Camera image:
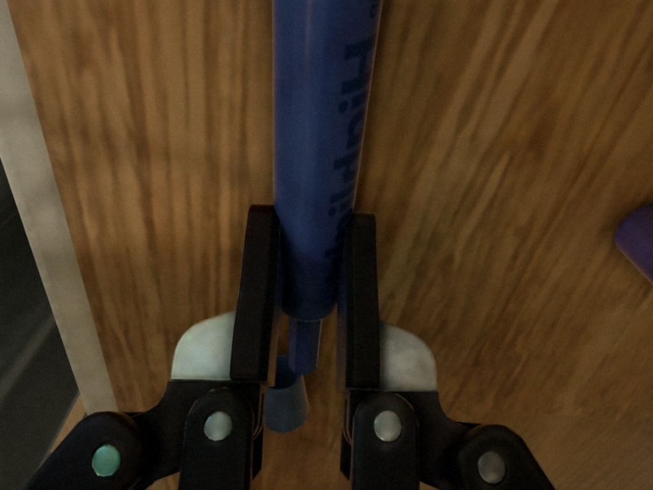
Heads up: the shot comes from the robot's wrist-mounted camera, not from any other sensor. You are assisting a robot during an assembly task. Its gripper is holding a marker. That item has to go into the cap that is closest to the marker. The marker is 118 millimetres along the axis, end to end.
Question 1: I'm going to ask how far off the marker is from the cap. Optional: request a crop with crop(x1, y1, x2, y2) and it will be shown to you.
crop(210, 250, 450, 490)
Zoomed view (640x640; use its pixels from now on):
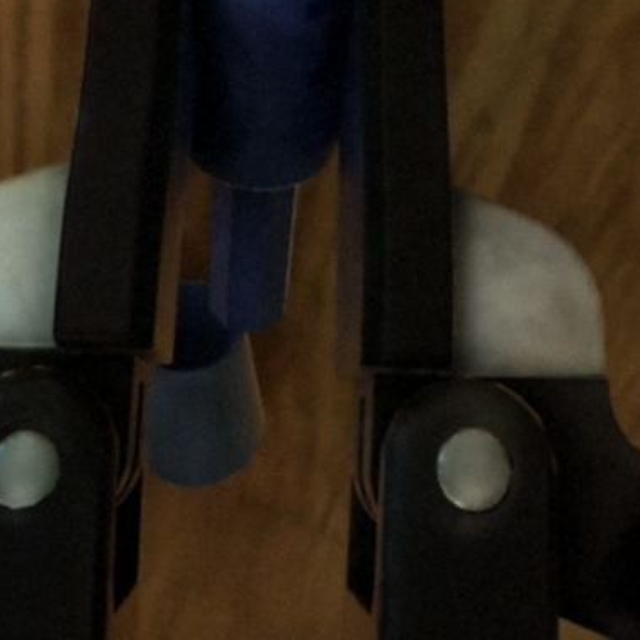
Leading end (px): (248, 300)
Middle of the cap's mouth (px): (187, 326)
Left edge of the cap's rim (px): (135, 332)
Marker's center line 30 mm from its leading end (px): (261, 105)
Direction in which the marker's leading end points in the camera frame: [-0.08, 0.80, 0.60]
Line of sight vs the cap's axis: 36.9°
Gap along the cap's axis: 17.3 mm
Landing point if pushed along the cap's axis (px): (253, 390)
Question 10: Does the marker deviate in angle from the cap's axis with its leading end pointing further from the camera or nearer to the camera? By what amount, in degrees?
Further, 0.6°
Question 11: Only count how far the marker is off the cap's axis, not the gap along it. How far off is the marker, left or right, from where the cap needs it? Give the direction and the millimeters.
7.5 mm right
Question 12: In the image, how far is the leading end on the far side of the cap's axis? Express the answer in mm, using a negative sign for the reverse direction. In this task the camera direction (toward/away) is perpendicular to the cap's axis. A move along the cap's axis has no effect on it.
-10.5
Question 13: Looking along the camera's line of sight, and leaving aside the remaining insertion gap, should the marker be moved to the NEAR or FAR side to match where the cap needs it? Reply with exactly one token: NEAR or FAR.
FAR
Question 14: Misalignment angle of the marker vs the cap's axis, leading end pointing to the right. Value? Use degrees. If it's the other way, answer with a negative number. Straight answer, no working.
-4.5
